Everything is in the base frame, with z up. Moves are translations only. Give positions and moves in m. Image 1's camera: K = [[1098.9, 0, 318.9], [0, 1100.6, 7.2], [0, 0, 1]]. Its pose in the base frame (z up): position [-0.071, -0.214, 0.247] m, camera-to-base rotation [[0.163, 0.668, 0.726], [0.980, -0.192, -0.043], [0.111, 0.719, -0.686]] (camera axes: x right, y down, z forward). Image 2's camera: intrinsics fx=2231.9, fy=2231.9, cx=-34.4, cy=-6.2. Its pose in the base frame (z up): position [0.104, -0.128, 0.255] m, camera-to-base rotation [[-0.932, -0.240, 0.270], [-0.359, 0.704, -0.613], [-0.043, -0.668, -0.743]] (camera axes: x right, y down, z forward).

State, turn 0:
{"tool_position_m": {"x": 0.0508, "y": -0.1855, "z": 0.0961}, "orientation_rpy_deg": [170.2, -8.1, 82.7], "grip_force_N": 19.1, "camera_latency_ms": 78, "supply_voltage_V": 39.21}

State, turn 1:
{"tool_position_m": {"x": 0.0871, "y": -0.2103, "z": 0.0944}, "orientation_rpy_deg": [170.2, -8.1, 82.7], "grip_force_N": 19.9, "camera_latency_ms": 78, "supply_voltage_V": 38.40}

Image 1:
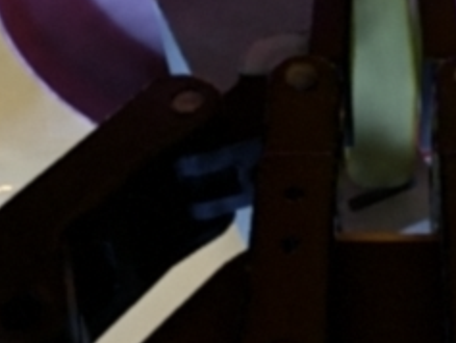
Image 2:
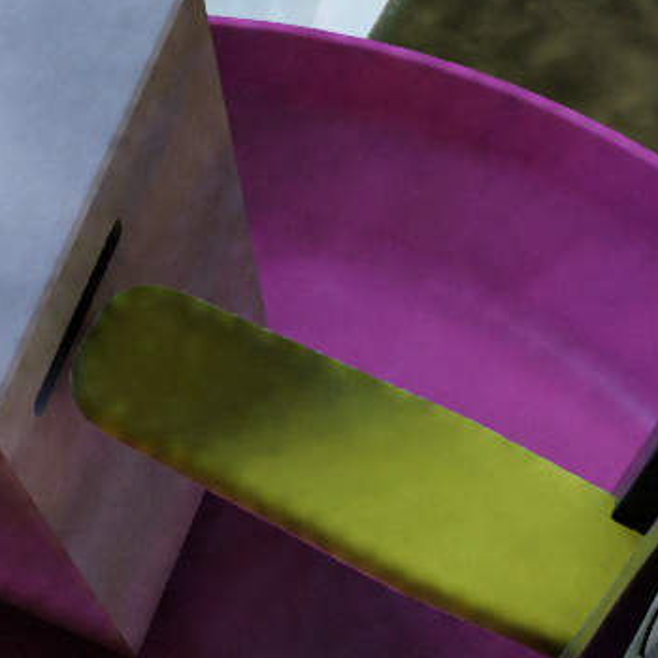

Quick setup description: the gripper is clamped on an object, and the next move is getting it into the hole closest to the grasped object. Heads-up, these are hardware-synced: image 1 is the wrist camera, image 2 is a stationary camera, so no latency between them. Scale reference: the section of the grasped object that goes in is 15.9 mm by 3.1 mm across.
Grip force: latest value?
19.9 N
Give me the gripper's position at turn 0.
{"x": 0.0508, "y": -0.1855, "z": 0.0961}
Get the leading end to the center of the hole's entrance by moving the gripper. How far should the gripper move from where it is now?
{"x": 0.0008, "y": -0.0001, "z": 0.0017}
